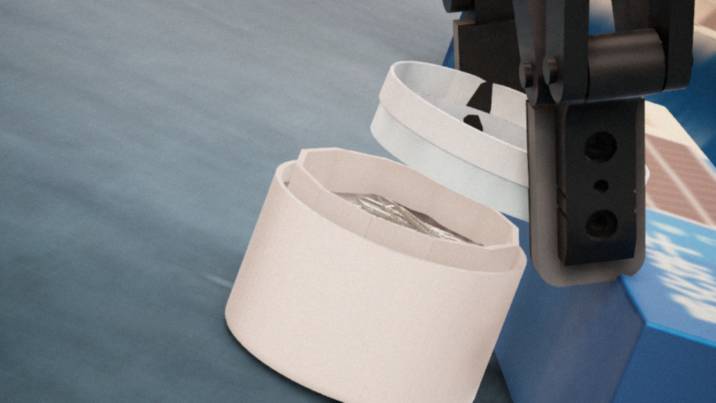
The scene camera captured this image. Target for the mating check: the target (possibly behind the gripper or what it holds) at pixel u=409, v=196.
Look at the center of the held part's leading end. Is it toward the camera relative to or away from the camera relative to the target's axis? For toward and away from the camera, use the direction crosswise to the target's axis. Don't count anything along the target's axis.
away

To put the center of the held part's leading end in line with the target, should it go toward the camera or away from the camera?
toward

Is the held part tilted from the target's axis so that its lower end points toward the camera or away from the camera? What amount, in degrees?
toward, 1°

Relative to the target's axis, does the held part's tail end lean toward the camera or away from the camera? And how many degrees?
away, 1°

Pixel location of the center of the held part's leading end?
[495, 176]

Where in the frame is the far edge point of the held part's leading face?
[503, 150]

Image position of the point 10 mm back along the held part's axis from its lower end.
[514, 133]

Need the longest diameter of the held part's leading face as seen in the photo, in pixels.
271 px

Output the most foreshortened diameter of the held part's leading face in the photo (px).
58 px

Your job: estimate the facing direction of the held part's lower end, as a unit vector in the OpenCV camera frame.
[-0.37, 0.89, 0.25]

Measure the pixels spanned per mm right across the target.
4.8

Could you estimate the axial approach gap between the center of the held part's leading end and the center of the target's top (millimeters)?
9.6 mm

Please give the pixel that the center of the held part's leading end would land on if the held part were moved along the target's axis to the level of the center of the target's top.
[479, 217]
